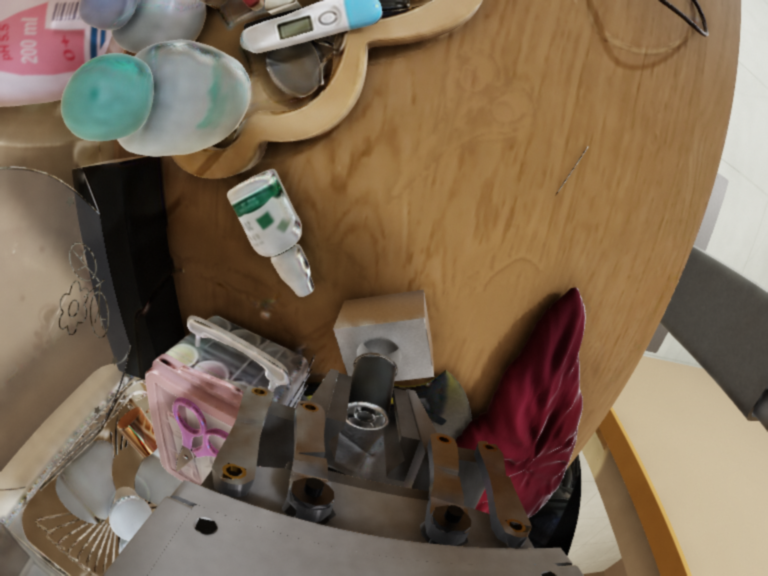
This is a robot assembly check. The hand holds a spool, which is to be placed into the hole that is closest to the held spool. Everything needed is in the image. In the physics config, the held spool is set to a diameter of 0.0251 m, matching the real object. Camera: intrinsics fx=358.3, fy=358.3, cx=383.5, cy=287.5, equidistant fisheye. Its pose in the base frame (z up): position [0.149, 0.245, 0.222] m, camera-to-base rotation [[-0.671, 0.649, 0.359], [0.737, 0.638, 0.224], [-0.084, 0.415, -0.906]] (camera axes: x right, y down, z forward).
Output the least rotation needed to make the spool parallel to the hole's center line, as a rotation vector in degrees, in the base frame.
[6, -11, 0]
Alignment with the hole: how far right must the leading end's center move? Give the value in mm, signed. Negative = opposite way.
1
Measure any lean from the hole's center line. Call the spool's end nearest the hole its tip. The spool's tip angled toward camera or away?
toward
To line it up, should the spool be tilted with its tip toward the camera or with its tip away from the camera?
Tilt it 13° with its tip away from the camera.
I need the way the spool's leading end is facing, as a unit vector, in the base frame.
[-0.20, -0.10, -0.98]
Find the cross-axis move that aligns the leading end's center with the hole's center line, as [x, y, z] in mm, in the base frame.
[-0.9, 0.3, 0.0]
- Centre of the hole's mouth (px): (378, 356)
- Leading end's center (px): (375, 367)
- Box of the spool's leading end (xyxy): [353, 352, 397, 381]
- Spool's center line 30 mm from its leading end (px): (366, 412)
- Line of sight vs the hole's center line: 36°
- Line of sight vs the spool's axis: 51°
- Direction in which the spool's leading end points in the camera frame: [0.14, -0.60, 0.79]
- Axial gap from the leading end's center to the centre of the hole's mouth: 11 mm
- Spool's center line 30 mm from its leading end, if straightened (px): (369, 404)
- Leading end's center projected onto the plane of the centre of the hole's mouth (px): (377, 356)
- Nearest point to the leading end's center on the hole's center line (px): (377, 367)
